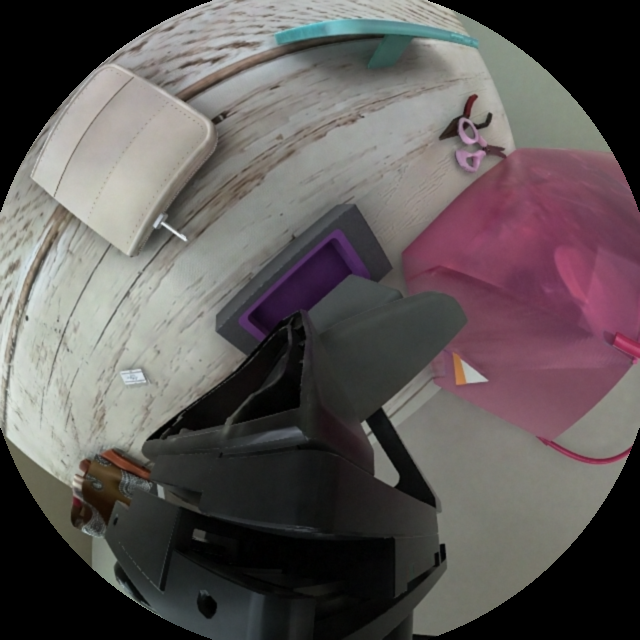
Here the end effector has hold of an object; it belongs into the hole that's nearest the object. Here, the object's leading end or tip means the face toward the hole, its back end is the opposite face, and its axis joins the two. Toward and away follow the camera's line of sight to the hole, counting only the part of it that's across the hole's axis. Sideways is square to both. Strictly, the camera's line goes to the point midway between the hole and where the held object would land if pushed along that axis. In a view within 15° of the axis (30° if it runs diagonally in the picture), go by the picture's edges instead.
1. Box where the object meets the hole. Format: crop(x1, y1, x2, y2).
crop(200, 200, 460, 460)
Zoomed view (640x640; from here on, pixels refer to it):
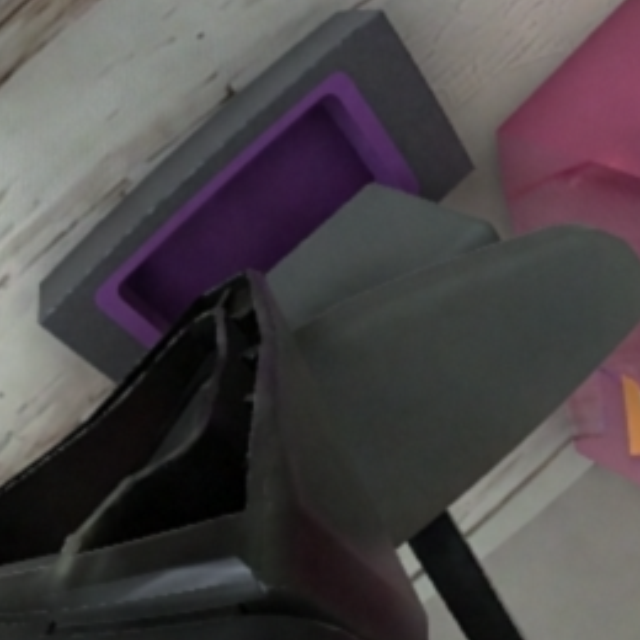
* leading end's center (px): (310, 312)
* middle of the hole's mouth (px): (268, 239)
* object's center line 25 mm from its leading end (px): (346, 349)
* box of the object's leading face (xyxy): [170, 179, 434, 433]
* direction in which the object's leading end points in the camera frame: [-0.31, -0.32, 0.90]
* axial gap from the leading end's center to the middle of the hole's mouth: 6.7 mm
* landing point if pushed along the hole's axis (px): (300, 301)
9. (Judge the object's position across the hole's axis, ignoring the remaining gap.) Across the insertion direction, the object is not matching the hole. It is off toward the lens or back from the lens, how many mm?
Back from the lens, 20.9 mm.
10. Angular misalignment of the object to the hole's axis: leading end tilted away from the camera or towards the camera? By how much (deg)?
7° away
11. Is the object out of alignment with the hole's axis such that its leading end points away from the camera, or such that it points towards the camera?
away
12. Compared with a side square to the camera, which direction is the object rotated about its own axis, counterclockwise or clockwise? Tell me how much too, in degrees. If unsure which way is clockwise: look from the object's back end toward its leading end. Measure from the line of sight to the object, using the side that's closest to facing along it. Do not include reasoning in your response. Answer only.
3° clockwise
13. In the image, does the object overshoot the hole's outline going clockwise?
Yes.
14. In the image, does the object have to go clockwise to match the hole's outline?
No.
